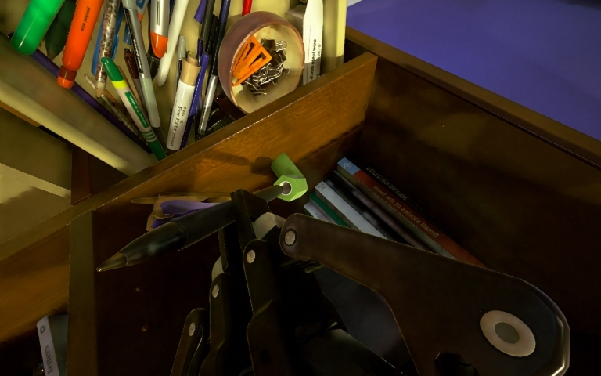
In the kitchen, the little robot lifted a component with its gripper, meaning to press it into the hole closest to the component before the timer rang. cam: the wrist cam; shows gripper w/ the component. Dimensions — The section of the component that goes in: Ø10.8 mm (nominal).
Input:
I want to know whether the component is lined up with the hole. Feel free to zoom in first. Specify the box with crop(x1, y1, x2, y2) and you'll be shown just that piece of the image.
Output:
crop(210, 150, 310, 250)
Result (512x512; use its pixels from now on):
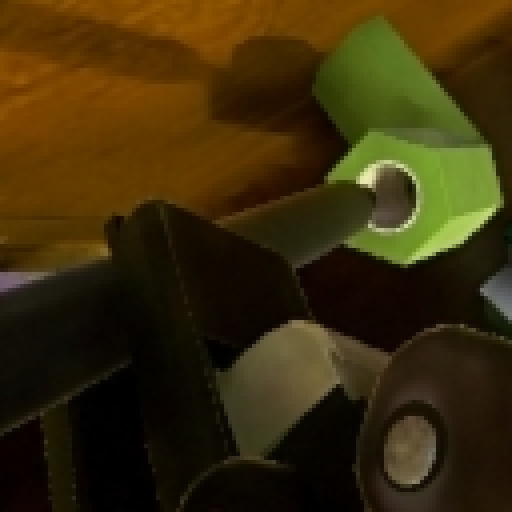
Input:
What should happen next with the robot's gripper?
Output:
Swing the component's back end 4.8° toward the top of the picture and 3.5° to the far side, pivoting on its leading end. Move the component 1.7 mm to the near side. Then slide it straight in.
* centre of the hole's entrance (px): (386, 197)
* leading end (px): (363, 200)
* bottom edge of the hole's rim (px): (392, 229)
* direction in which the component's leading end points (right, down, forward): [0.21, -0.13, 0.97]
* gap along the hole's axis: 8.0 mm
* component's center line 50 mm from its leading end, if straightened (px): (225, 223)
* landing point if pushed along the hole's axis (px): (378, 197)
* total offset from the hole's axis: 1.7 mm
